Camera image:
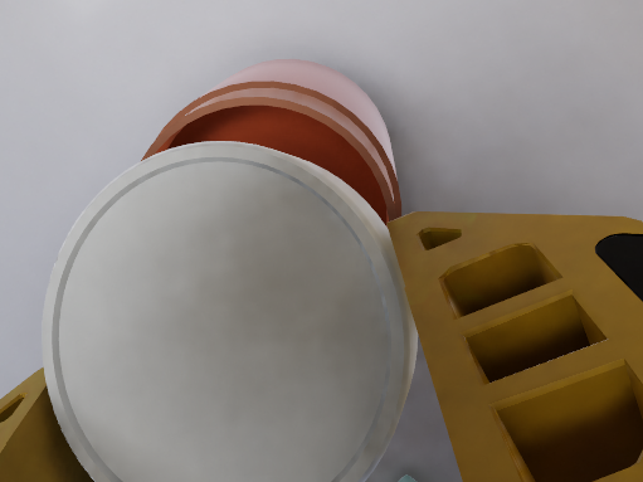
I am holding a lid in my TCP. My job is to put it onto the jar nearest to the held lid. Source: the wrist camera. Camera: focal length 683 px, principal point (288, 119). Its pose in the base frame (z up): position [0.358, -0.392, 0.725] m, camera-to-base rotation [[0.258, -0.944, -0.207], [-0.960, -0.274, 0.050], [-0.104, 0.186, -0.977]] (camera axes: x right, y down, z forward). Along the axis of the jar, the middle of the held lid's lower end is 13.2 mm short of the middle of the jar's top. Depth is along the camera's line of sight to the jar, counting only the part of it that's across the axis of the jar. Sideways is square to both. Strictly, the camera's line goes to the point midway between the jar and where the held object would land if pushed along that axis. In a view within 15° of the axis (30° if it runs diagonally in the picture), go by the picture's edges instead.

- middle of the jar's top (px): (258, 233)
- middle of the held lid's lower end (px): (244, 320)
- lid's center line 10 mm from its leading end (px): (223, 330)
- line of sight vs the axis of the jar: 22 degrees
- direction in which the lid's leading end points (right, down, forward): [0.25, 0.13, 0.96]
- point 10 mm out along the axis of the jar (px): (248, 255)
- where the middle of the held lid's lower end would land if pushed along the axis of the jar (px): (256, 285)
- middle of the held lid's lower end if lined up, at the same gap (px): (245, 262)
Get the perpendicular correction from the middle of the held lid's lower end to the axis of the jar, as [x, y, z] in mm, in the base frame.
[9.4, 2.2, 0.0]
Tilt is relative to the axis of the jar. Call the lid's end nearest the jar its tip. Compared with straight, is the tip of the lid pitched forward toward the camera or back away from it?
The tip is pitched back away from the camera.
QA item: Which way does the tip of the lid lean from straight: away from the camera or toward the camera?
The tip leans 14° away from the camera.
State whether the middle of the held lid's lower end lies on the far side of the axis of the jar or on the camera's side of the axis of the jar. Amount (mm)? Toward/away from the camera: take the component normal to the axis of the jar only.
9 mm to the far side
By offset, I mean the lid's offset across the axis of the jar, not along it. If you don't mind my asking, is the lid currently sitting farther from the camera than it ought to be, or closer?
farther
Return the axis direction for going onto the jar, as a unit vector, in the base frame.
[0.00, 0.00, -1.00]
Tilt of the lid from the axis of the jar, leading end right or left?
right
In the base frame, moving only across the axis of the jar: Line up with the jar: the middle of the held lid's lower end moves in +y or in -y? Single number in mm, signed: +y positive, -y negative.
2
